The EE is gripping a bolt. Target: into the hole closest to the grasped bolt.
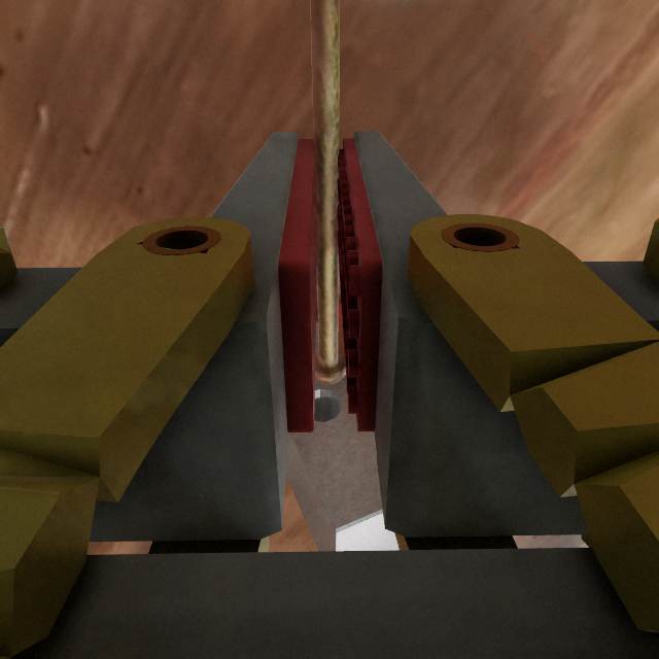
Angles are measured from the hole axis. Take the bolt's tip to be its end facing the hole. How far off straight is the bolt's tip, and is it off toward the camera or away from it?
5°, toward the camera
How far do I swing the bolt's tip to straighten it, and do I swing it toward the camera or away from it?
5°, away from the camera
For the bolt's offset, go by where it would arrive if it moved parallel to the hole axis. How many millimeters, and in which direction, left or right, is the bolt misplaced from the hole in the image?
1.7 mm, right
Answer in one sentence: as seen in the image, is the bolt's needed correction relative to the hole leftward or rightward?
Its needed correction is leftward.
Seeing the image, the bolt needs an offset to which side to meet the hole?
The left
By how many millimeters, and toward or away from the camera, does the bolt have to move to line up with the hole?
0.7 mm toward the camera.
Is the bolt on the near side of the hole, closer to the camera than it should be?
No
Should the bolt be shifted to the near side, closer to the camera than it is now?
Yes
